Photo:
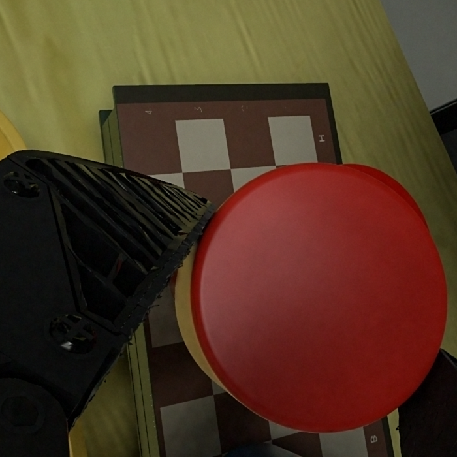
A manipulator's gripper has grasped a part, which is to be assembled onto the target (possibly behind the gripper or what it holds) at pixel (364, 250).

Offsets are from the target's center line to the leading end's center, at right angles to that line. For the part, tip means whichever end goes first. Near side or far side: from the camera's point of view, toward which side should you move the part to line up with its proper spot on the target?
Far side

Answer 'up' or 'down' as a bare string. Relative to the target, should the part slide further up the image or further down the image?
up

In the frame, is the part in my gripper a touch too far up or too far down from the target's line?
down

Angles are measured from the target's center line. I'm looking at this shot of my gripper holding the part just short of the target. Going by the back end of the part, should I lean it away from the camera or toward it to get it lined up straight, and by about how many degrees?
Away from the camera, 12.0°
